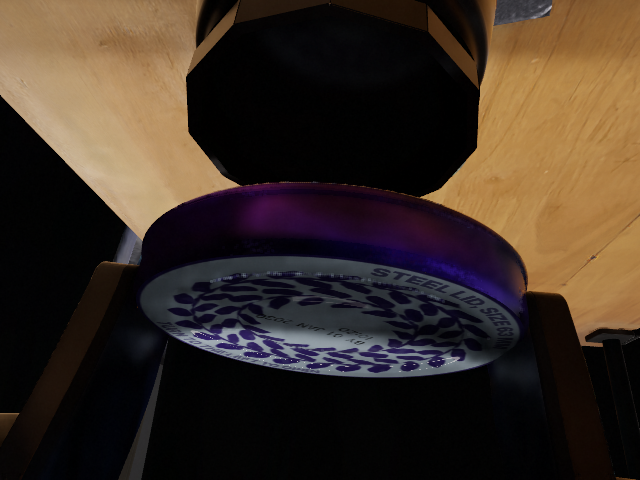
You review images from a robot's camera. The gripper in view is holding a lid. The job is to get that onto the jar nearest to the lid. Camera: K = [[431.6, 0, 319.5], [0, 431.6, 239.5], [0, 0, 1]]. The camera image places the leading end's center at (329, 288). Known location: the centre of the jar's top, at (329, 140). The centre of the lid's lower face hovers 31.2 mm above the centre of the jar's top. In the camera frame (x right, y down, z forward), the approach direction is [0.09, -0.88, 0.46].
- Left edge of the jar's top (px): (187, 128)
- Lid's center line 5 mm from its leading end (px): (327, 314)
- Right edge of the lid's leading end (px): (510, 306)
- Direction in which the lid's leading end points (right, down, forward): [0.09, -0.87, 0.48]
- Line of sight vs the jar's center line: 49.6°
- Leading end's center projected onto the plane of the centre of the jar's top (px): (340, 155)

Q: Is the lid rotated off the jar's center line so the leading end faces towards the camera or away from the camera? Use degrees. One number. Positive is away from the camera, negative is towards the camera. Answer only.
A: 1.2

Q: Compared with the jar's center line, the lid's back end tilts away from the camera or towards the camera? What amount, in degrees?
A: 1.2° towards

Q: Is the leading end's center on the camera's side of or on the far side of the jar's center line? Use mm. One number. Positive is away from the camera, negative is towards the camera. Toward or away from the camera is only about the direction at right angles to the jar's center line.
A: 4.5

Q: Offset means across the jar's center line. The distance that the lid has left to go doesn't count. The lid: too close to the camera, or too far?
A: Too far
